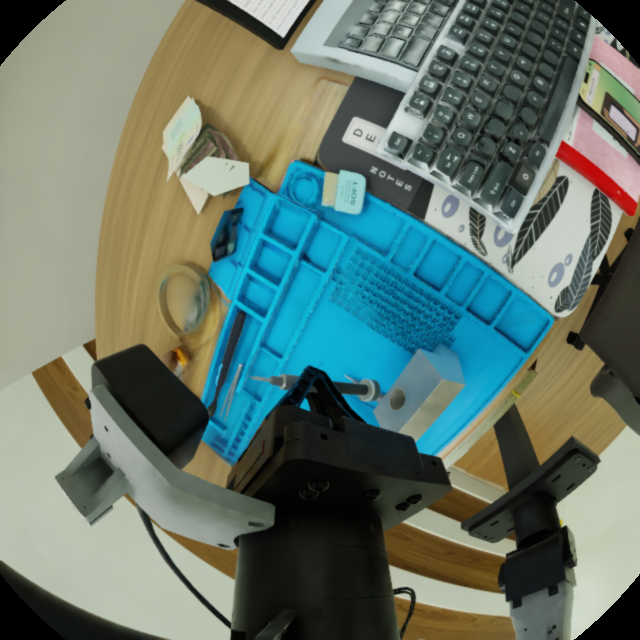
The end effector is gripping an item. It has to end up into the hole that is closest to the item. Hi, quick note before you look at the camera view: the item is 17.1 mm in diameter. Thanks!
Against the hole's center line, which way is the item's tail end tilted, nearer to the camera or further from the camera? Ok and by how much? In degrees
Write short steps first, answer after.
If it were straight, the item would be seen about 54° from end-on
It's seen about 44° from end-on
Its tail end leans 54 - 44 = 10° nearer to the camera, so its leading end points further from the camera
So: 10 degrees nearer
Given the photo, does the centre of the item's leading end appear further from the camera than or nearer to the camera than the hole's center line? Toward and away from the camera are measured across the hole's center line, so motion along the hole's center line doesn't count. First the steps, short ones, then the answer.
Leading end at (372, 390), hole at (397, 399)
Gap along the axis ≈ 29.3 mm
Pushed straight in, it lands at (400, 396)
Its miss has a component of 3.0 px nearer to the camera
Scale that way ≈ 0.8 px/mm
Offset = 3.0 / 0.8 = 3.8 mm
So: Nearer
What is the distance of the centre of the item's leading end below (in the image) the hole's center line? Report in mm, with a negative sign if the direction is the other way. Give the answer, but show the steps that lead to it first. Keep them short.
Leading end at (372, 390), hole at (397, 399)
Gap along the axis ≈ 29.3 mm
Pushed straight in, it lands at (400, 396)
Its miss has a component of 3.8 px toward the top of the picture
Scale that way ≈ 1.21 px/mm
Offset = 3.8 / 1.21 = 3.1 mm
So: -3.1
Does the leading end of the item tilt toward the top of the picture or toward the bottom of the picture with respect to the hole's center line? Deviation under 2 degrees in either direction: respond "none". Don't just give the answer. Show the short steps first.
Leading end at (372, 390)
50 mm back along its center line: (319, 385)
If it were straight, that would be at (314, 377)
The difference has a component of 6.8 px toward the bottom of the picture
At about 1.5 px/mm, that's 6.8 / 1.5 = 4.5 mm
Its tail end leans asin(4.5 / 50) = 5° that way, so its leading end points toward the top of the picture
So: Up
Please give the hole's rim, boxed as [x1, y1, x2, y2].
[389, 388, 404, 410]
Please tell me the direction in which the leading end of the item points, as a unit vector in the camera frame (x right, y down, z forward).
[0.81, 0.22, 0.55]
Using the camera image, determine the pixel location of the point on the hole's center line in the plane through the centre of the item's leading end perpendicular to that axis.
(369, 394)
